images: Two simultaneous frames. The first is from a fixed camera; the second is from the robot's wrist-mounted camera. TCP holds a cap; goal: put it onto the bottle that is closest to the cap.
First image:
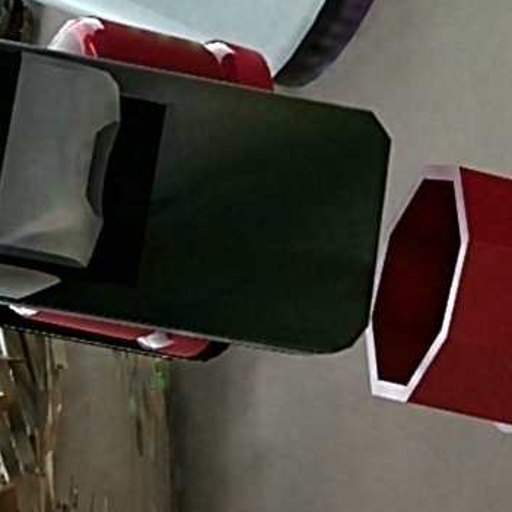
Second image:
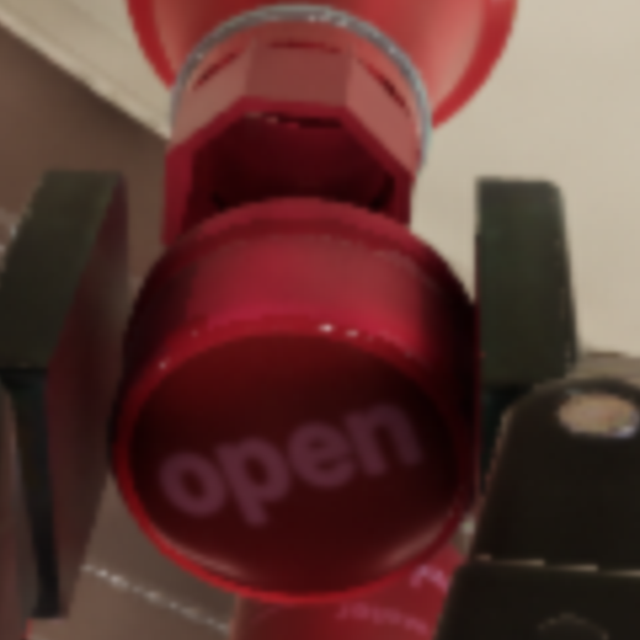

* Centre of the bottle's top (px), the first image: x=415, y=281
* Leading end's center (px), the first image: x=217, y=202
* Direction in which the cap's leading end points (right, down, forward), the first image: [0.90, 0.22, 0.39]
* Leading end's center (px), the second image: x=305, y=354
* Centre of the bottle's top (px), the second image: x=286, y=211
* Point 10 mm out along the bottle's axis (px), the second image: x=279, y=263
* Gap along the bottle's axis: 20 mm
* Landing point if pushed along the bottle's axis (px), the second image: x=316, y=242
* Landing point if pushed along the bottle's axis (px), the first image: x=411, y=248
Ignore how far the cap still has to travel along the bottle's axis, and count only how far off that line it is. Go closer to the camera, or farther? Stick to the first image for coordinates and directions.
Closer.
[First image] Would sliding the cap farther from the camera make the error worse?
Yes
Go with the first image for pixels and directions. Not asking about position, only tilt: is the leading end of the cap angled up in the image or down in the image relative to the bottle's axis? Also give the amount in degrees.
1° up
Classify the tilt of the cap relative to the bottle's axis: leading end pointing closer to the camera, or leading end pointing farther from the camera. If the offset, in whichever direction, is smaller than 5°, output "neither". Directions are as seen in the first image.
neither
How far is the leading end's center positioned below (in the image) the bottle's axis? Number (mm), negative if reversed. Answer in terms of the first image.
-3
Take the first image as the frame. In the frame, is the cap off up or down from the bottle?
up
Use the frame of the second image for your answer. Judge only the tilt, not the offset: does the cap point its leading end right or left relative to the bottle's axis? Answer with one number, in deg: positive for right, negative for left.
0
